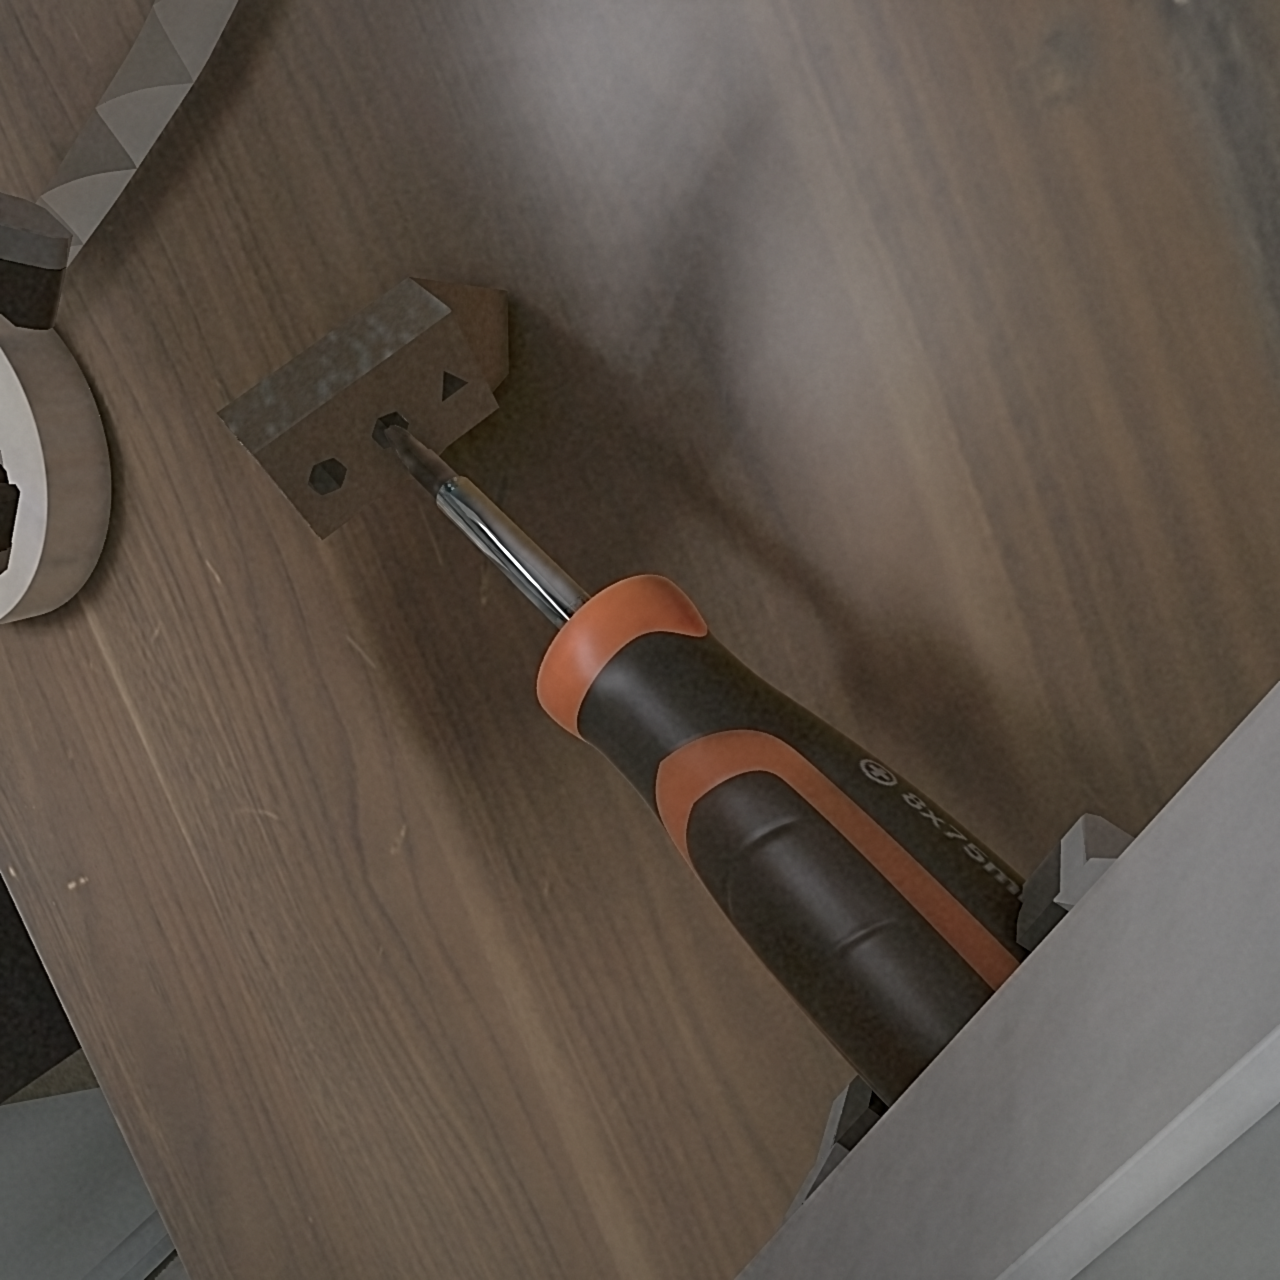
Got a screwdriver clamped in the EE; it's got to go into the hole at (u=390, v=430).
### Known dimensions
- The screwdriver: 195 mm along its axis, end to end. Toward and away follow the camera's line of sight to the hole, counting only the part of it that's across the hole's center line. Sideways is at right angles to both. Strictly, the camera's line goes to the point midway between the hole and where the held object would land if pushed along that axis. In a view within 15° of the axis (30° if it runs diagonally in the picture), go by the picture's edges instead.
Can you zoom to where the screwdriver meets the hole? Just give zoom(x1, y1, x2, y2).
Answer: zoom(300, 360, 490, 550)
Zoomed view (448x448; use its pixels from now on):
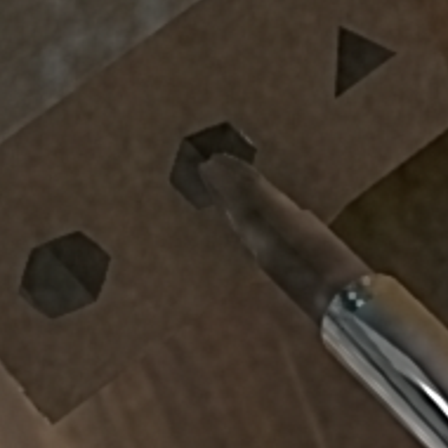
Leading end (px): (210, 166)
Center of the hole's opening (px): (213, 165)
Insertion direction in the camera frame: [-0.61, -0.57, 0.55]
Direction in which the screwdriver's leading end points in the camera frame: [-0.64, -0.61, 0.46]
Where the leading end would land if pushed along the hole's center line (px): (168, 126)
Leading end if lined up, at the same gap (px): (254, 205)
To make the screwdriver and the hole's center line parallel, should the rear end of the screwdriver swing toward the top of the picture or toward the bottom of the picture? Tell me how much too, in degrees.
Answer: Up, 0.5°
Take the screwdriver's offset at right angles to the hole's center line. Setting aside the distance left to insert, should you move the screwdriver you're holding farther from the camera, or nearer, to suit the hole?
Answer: Farther
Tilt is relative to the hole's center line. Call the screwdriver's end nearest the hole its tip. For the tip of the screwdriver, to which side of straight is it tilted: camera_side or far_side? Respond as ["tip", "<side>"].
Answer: ["tip", "camera_side"]
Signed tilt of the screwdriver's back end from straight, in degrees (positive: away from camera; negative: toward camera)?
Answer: +6.5°
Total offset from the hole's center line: 6.7 mm
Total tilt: 6.5°
